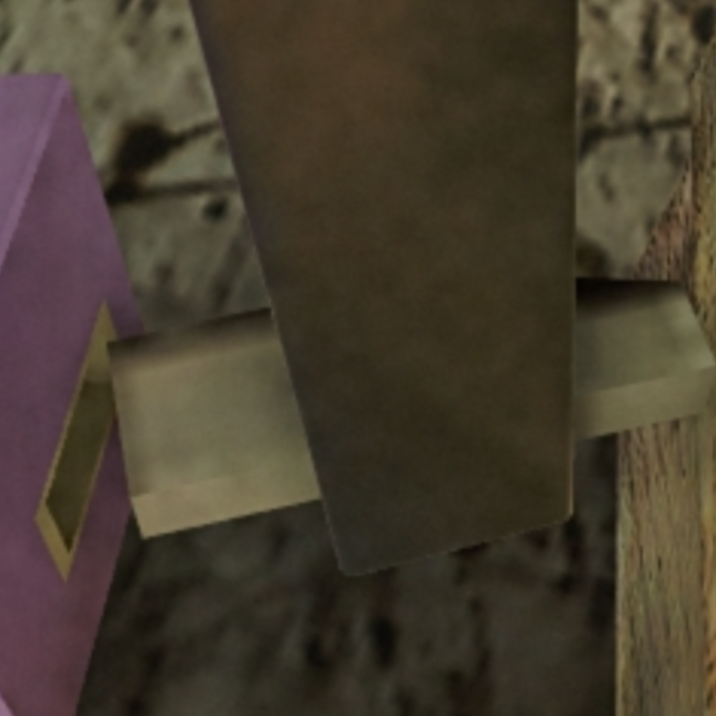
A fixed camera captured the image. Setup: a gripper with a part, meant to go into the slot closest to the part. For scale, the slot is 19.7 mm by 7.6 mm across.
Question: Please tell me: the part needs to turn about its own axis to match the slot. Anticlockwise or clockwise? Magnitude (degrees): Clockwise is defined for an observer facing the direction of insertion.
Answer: 0 deg
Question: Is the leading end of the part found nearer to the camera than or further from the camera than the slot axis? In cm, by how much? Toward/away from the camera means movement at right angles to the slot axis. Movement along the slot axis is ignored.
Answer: 0.02 cm further
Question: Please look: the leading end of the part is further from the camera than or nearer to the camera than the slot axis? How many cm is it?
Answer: 0.02 cm further
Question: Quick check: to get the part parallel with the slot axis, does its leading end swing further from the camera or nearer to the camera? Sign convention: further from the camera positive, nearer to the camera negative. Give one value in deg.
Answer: +14
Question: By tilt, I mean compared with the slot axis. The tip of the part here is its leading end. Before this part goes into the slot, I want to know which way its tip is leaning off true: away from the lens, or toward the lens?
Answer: Toward the lens
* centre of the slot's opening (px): (85, 439)
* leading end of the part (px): (123, 438)
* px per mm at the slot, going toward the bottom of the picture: 11.4
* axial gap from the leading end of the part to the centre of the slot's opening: 0.35 cm
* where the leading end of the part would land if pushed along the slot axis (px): (85, 437)
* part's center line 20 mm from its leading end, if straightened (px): (347, 448)
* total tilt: 20 deg
